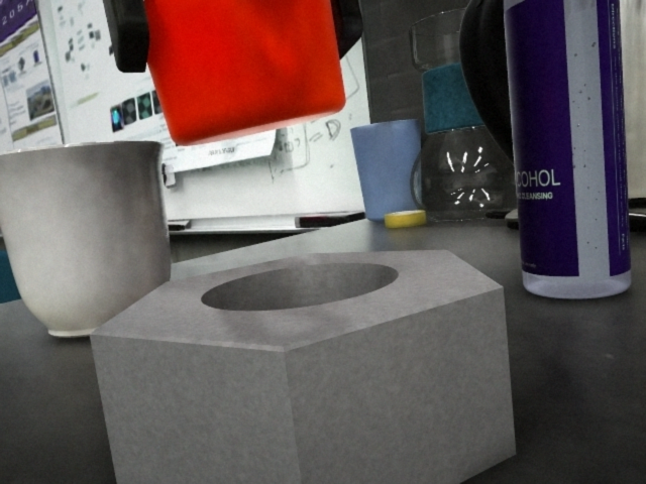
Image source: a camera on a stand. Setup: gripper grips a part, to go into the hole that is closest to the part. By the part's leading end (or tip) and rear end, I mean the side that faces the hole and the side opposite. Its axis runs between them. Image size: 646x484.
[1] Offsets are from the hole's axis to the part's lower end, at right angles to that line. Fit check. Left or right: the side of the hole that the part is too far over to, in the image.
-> Left

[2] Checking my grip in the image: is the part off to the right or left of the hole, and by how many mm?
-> Left, 5.1 mm

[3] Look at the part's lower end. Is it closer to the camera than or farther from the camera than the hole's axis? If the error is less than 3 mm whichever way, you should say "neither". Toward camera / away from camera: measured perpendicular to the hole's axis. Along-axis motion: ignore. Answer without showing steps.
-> farther

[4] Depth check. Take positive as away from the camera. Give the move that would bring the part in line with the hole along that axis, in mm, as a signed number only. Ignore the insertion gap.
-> -12.9

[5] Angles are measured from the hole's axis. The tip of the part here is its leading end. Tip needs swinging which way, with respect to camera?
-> Toward the camera.

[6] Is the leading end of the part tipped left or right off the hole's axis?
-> right
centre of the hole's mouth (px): (300, 283)
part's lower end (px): (262, 129)
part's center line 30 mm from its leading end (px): (236, 21)
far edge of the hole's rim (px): (296, 266)
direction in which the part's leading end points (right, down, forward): [0.21, 0.96, 0.19]
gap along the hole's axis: 43.6 mm
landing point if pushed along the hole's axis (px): (281, 276)
